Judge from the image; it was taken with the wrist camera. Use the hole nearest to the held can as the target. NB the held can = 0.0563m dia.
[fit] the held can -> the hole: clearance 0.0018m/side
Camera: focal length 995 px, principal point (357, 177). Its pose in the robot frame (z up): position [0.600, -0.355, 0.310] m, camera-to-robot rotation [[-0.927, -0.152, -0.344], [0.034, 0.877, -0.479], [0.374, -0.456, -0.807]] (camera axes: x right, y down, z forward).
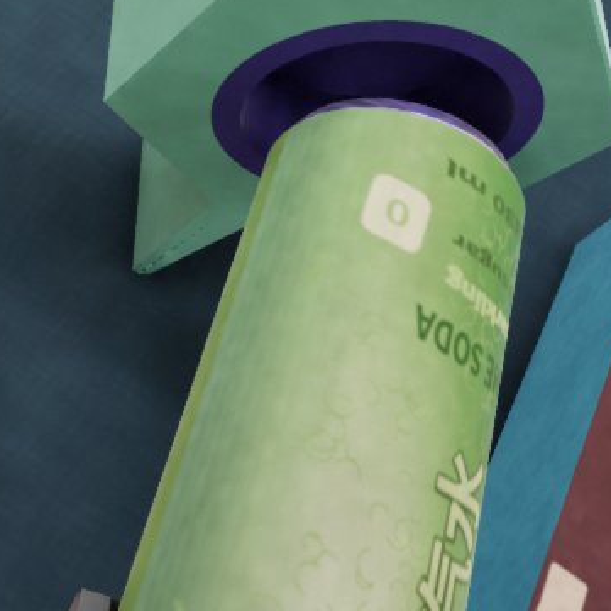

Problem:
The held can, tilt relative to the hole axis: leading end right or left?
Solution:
Right
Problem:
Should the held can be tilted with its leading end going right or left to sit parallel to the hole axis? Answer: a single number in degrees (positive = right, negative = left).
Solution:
-14
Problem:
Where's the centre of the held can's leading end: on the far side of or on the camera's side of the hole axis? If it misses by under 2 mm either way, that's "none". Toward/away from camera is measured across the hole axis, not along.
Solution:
Far side
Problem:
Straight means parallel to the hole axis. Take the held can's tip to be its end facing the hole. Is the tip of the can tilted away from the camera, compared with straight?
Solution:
Yes
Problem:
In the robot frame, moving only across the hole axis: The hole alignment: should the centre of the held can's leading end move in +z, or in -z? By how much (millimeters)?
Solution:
1 mm +z
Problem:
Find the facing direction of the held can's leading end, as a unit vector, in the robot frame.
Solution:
[-0.26, -0.96, 0.02]
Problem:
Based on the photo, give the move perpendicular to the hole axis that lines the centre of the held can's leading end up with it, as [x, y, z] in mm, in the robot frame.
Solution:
[5.4, 0.0, 1.2]
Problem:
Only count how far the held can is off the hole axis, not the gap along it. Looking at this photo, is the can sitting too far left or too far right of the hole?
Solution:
It's sitting too far right.
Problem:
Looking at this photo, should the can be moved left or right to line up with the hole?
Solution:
It should be moved left.
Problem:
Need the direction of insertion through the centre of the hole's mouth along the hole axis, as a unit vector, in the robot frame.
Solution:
[0.00, -1.00, 0.00]
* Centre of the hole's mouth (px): (377, 122)
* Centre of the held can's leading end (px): (400, 168)
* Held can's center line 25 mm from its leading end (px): (376, 266)
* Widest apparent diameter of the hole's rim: 274 px
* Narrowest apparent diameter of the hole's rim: 145 px
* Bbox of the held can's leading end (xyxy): [289, 94, 514, 230]
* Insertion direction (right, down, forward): [-0.03, -0.88, 0.48]
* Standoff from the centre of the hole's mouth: 10 mm
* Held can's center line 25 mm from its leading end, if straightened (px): (406, 273)
